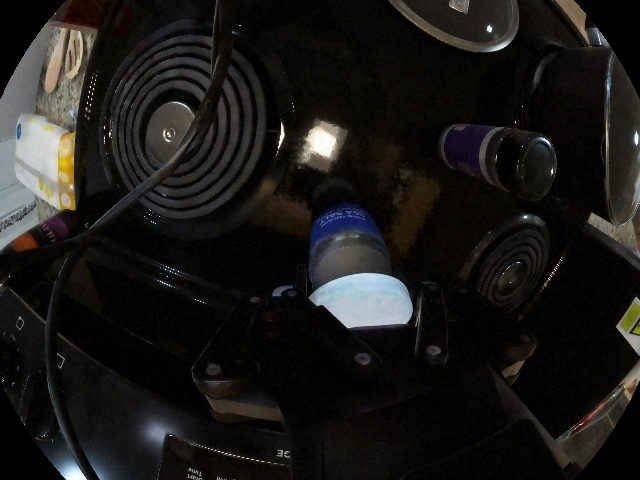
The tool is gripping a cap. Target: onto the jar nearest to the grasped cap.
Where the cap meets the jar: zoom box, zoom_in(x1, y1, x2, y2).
zoom_in(280, 230, 440, 390)
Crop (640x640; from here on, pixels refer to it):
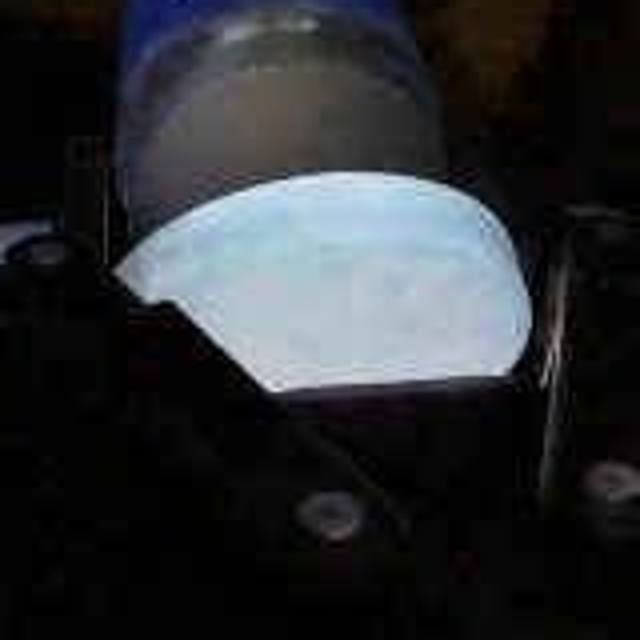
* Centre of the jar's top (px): (291, 209)
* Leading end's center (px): (309, 313)
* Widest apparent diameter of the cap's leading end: 425 px
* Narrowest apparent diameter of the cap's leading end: 232 px
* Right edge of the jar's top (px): (452, 173)
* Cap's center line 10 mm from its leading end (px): (318, 368)
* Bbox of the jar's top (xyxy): [128, 65, 451, 327]
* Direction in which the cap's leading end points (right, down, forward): [-0.05, -0.64, 0.77]
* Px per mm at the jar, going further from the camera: 4.5
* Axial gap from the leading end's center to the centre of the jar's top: 27.0 mm
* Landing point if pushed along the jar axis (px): (288, 210)
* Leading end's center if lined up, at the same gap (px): (312, 312)
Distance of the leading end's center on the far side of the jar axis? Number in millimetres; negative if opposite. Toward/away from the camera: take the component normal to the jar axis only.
+0.2
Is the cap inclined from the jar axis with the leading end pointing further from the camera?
No
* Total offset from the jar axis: 0.6 mm
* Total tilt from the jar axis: 13 deg
